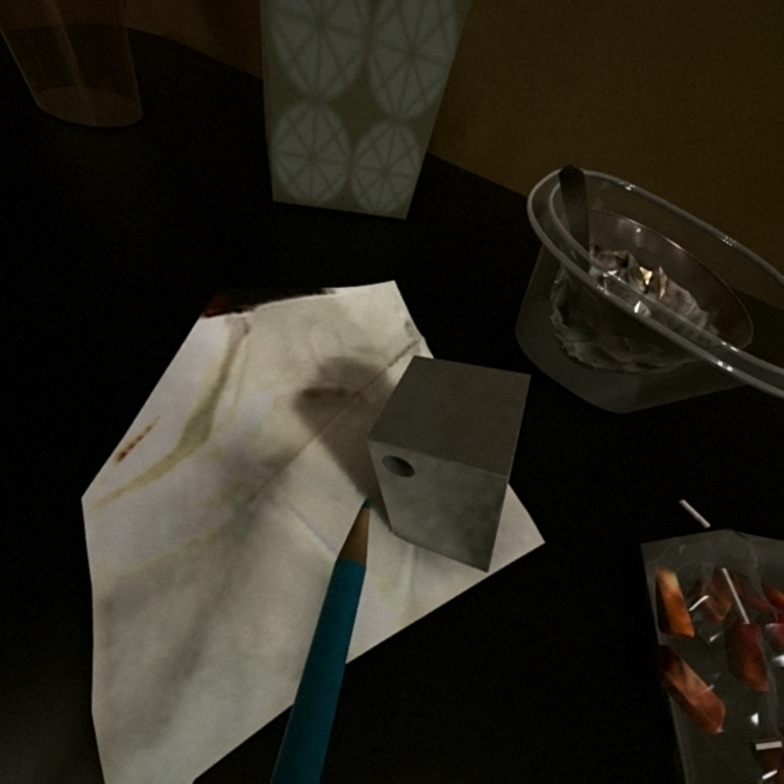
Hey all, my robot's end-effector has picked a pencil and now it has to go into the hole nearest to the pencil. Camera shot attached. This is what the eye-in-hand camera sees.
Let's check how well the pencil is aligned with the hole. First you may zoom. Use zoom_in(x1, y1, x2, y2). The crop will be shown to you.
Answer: zoom_in(280, 400, 470, 590)
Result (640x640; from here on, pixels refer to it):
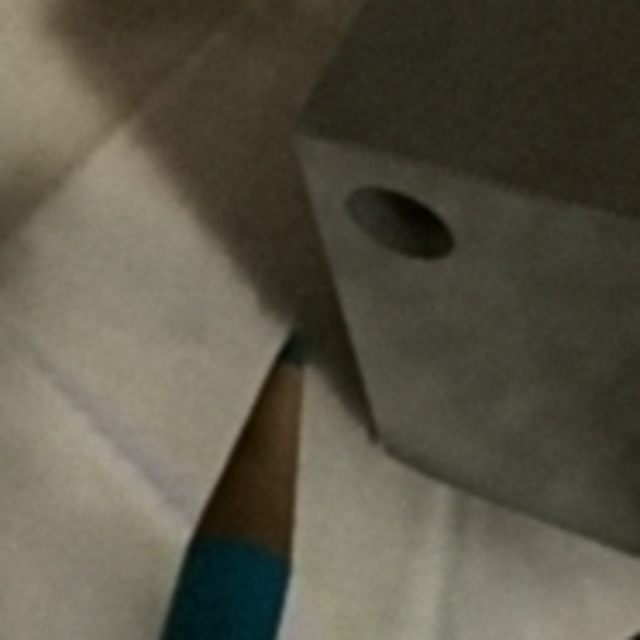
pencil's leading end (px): (304, 305)
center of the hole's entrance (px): (399, 224)
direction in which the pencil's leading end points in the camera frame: [0.17, -0.63, 0.76]
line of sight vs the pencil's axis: 57 degrees
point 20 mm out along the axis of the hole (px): (292, 451)
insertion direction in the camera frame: [0.39, -0.68, 0.62]
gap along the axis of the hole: 9.3 mm
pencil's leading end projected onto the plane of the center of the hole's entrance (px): (352, 209)
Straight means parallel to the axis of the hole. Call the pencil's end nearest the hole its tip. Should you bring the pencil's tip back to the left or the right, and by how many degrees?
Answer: The right, 11°
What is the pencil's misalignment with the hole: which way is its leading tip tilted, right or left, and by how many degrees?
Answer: Left, 11 degrees
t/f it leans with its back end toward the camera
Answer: true
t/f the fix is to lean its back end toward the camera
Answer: false
